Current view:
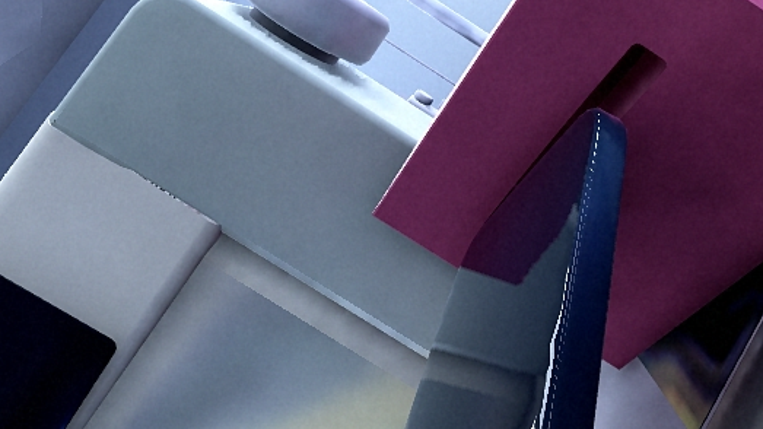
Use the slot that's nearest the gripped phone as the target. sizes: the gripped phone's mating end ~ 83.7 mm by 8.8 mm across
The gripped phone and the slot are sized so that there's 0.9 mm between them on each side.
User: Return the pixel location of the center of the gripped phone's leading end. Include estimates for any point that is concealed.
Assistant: (537, 181)

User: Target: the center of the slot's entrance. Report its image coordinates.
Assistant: (562, 155)

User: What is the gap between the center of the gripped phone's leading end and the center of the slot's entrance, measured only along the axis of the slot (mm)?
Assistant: 9.4

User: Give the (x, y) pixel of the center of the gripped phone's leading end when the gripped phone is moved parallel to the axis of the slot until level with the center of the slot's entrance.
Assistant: (544, 159)

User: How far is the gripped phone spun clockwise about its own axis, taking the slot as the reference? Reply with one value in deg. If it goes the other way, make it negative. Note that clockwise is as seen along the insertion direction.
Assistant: -1

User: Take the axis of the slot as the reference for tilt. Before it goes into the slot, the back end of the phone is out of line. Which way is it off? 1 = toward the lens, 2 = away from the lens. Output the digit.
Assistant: 2

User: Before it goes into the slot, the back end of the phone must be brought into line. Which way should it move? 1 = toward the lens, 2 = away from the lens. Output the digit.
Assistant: 1

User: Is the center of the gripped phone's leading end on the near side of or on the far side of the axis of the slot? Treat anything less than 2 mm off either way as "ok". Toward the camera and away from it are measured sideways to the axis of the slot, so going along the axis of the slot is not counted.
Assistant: far side

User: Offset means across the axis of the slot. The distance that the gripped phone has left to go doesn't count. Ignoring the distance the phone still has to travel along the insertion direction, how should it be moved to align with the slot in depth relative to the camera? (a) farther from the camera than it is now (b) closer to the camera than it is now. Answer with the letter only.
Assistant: b
